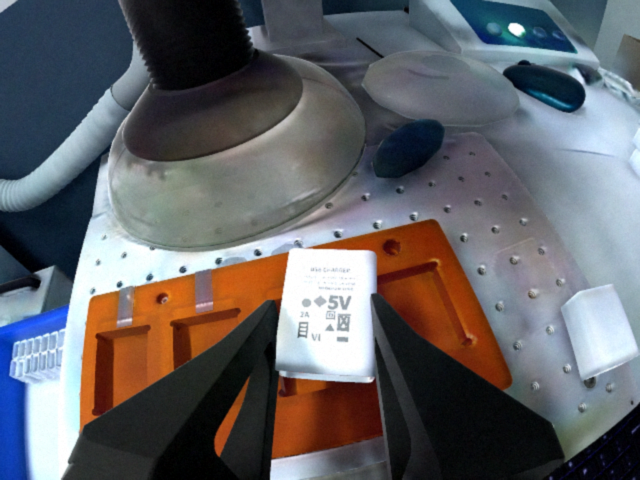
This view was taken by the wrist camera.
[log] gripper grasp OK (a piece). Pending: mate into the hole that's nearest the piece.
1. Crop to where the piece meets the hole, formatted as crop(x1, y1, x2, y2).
crop(180, 190, 450, 460)
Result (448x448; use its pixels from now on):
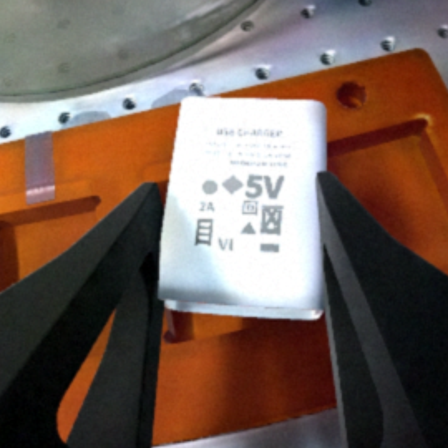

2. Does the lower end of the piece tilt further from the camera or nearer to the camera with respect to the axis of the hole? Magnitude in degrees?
further, 6°

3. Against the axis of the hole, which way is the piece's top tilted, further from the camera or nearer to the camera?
nearer

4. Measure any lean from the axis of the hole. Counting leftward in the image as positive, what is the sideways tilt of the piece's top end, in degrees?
2°

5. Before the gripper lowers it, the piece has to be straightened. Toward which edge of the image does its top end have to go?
Right

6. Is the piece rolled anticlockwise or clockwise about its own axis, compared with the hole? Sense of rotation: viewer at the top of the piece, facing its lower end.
clockwise

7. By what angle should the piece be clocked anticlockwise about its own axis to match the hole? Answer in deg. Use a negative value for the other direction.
18
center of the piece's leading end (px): [251, 223]
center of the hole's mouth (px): [219, 247]
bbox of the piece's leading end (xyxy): [174, 135, 320, 319]
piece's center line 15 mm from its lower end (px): [246, 205]
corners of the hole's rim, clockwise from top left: [137, 185], [267, 156], [312, 312], [164, 346]
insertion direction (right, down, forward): [0.08, 0.59, 0.80]
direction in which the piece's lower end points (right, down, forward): [0.09, 0.49, 0.86]
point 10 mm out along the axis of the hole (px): [215, 234]
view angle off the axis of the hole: 20°
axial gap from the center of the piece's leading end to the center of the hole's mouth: 14.5 mm
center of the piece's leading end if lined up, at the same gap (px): [213, 228]
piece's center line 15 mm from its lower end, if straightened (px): [247, 198]
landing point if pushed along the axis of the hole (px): [253, 242]
